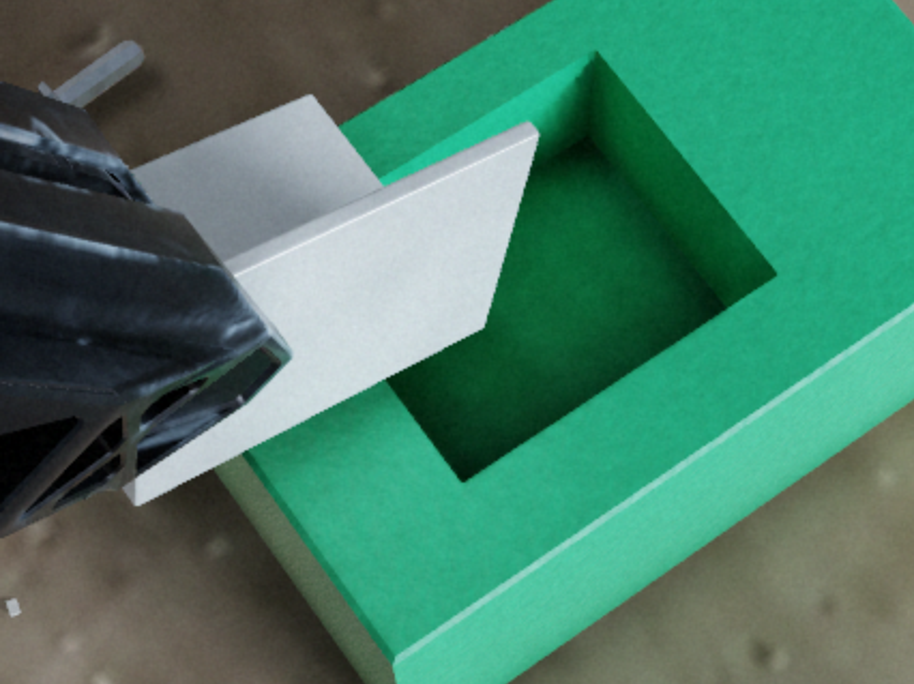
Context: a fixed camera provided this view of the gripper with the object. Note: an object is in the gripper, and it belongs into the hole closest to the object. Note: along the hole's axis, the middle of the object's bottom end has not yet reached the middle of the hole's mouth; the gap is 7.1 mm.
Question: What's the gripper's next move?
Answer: Swing the object's back end 10° to the left and 8° nearer to the camera, pivoting on its bottom. Shift the object 32 mm to the right and 3 mm further from the camera. Then slide it straight in.
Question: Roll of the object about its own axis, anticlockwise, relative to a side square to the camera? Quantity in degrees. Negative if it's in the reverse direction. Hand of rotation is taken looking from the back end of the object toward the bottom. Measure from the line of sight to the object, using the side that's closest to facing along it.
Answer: 36
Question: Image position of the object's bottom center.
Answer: (228, 291)
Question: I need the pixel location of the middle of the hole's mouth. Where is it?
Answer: (531, 256)
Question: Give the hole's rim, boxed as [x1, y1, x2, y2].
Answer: [280, 48, 778, 483]
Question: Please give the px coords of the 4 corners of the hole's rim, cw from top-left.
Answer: (280, 238), (595, 48), (778, 274), (462, 483)
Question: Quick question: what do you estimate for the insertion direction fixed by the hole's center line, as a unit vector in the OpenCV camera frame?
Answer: [-0.09, 0.33, 0.94]
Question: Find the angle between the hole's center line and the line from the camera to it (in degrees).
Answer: 25°
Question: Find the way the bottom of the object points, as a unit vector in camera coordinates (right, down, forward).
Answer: [-0.24, 0.48, 0.85]
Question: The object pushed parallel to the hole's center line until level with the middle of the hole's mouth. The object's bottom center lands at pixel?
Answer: (237, 318)
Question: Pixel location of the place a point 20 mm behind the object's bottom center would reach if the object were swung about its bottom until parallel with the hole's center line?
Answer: (201, 205)
